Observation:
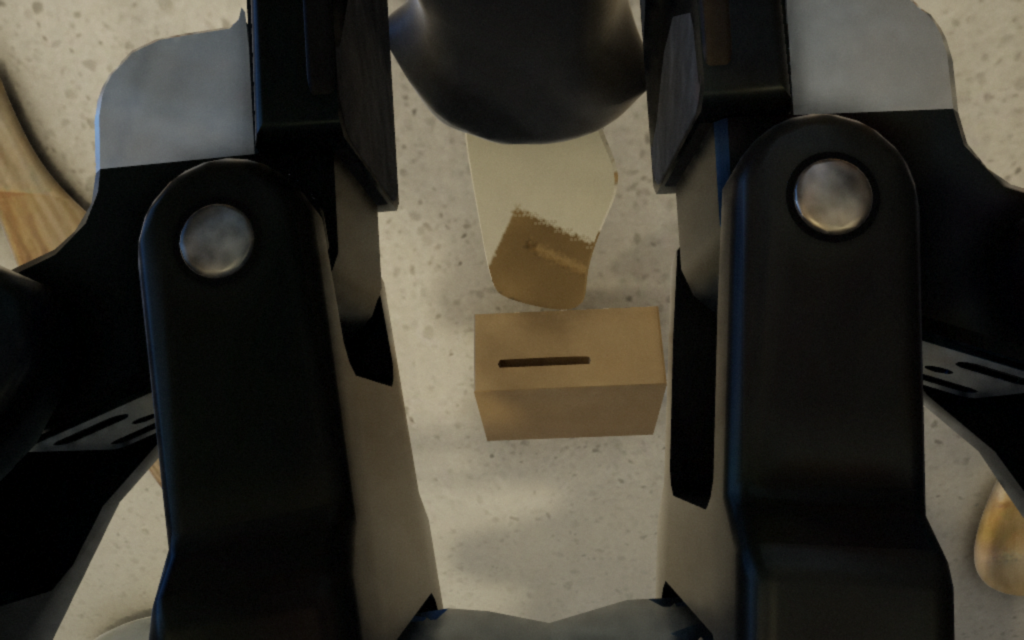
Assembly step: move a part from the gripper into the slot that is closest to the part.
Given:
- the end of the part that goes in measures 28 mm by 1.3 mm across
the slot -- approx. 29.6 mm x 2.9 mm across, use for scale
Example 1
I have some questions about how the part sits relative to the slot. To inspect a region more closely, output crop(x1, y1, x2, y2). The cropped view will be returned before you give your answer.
crop(270, 50, 670, 450)
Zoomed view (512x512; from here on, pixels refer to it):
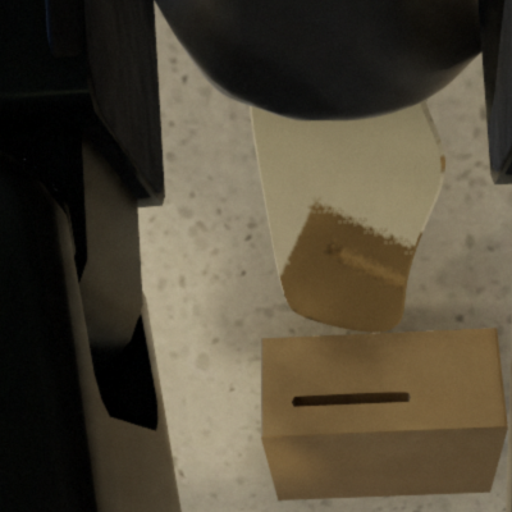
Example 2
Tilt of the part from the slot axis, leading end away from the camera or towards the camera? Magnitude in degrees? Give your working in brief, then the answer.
If it were straight, the part would be seen about 28° from end-on
It's seen about 13° from end-on
Its rear end leans 28 - 13 = 15° towards the camera, so its leading end points away from the camera
Answer: 15 degrees away
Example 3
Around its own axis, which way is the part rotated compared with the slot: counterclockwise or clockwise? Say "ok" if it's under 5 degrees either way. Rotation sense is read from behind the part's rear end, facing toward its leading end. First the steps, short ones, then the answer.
Across its leading end, its midline runs from [320, 321] to [368, 331]
Matched to the slot, that would run from [319, 327] to [369, 325]
So it's rolled about 14° clockwise
Answer: clockwise
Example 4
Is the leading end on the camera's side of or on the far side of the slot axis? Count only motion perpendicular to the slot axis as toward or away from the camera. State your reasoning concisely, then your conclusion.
Leading end at [344, 326], slot at [351, 398]
Gap along the axis ≈ 6.1 mm
Pushed straight in, it lands at [345, 337]
Its miss has a component of 61.3 px away from the camera
Scale that way ≈ 3.57 px/mm
Offset = 61.3 / 3.57 = 17.2 mm
Answer: far side
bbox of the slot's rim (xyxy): [291, 392, 410, 406]
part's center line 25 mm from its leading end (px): [341, 302]
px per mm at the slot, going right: 4.0
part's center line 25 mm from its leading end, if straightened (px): [340, 276]
